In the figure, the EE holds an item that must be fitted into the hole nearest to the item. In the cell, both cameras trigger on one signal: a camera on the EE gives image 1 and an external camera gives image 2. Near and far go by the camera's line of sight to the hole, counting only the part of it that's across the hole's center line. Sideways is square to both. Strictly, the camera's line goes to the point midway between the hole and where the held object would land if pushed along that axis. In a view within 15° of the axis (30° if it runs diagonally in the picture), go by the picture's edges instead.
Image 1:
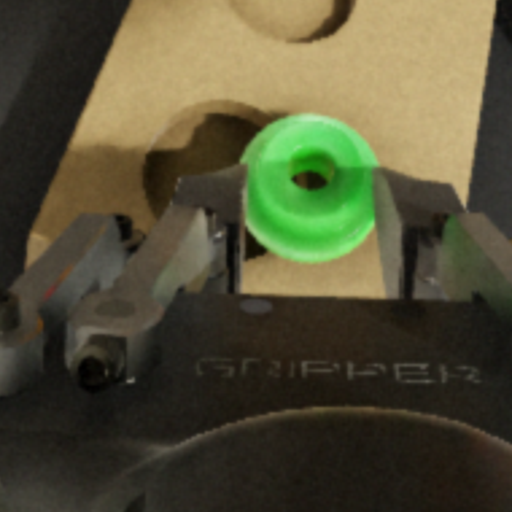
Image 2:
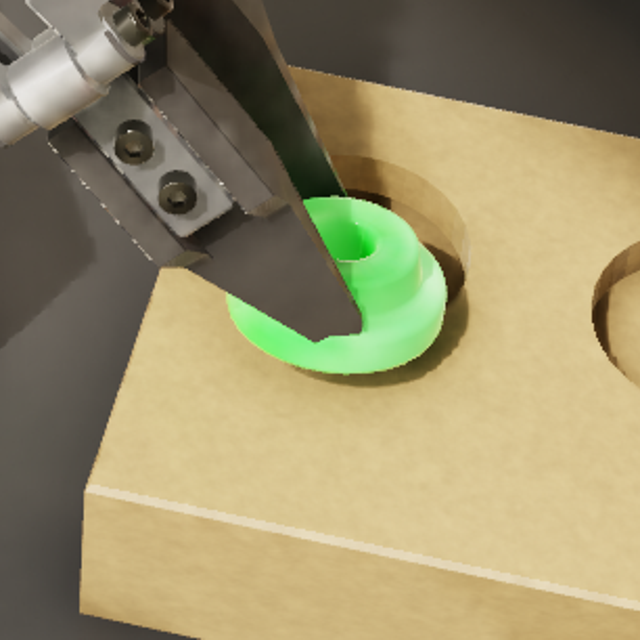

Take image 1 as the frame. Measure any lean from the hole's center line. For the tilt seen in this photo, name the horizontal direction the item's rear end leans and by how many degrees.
Left, 12°

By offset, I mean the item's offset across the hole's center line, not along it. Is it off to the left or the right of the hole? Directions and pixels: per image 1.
right

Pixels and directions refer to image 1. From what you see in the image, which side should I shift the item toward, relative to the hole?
The left
